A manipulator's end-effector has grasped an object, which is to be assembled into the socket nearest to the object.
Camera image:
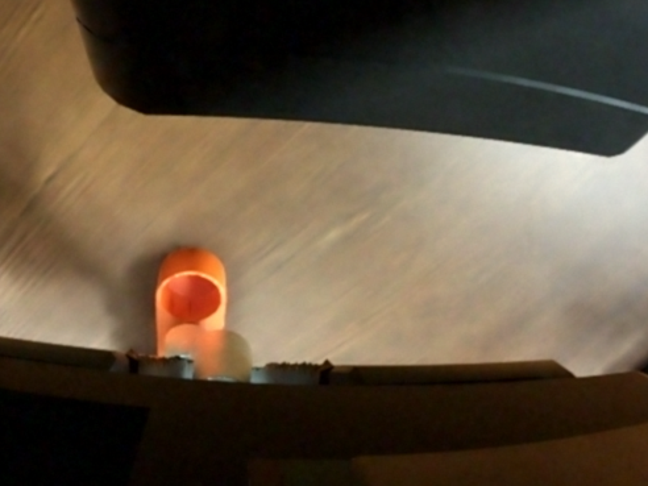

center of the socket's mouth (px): x=190, y=298
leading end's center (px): x=221, y=355
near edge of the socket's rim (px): x=190, y=274
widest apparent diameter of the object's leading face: 62 px
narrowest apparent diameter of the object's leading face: 52 px
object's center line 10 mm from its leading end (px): x=220, y=377
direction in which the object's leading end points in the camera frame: [0.05, -0.30, 0.95]
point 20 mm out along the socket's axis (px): x=188, y=352
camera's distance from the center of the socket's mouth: 13.0 cm
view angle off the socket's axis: 40 deg
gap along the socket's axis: 1.29 cm
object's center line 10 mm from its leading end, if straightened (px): x=221, y=385
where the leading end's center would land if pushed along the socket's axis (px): x=220, y=321
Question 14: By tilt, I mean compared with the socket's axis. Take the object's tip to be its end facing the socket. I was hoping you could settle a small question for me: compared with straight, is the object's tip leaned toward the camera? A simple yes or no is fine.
No
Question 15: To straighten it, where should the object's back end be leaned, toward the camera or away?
It should be leaned away from the camera.
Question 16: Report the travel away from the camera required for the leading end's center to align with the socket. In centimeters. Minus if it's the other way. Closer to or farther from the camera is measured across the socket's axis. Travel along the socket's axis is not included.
-0.81
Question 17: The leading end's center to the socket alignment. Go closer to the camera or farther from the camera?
closer
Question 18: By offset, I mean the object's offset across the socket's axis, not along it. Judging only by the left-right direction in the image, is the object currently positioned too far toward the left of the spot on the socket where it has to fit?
No
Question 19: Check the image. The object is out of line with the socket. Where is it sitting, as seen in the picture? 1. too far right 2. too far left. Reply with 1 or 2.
1
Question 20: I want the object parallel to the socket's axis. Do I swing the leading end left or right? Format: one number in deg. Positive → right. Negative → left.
-2
